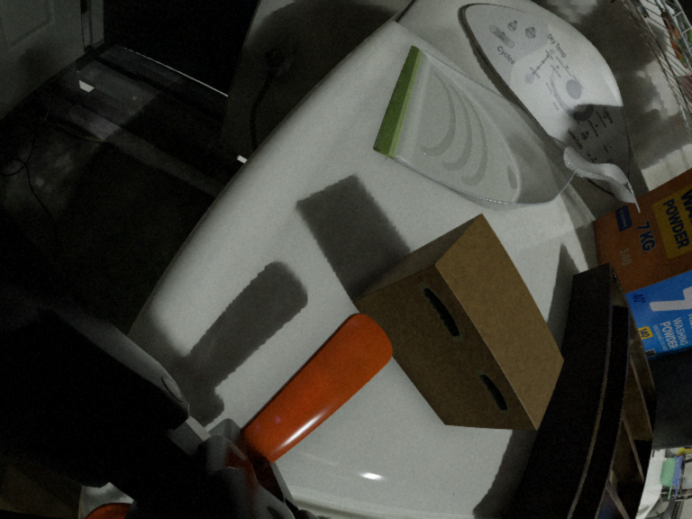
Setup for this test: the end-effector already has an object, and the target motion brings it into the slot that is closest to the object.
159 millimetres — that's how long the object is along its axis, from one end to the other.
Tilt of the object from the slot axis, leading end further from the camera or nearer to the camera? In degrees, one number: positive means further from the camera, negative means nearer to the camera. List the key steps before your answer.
If it were straight, the object would be seen about 60° from end-on
It's seen about 67° from end-on
Its tail end leans 67 - 60 = 7° further from the camera, so its leading end points nearer to the camera
Answer: -7
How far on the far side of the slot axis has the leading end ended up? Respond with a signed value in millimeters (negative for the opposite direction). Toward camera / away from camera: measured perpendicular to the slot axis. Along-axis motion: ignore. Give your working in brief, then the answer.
Leading end at [380, 328], slot at [442, 312]
Gap along the axis ≈ 19.2 mm
Pushed straight in, it lands at [409, 299]
Its miss has a component of 11.8 px further from the camera
Scale that way ≈ 1.61 px/mm
Offset = 11.8 / 1.61 = 7.3 mm
Answer: 7.3
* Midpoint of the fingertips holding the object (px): [230, 459]
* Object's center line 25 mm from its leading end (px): [332, 375]
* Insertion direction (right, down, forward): [0.67, -0.49, 0.56]
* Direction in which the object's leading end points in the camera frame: [0.69, -0.57, 0.45]
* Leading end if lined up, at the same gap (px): [415, 345]
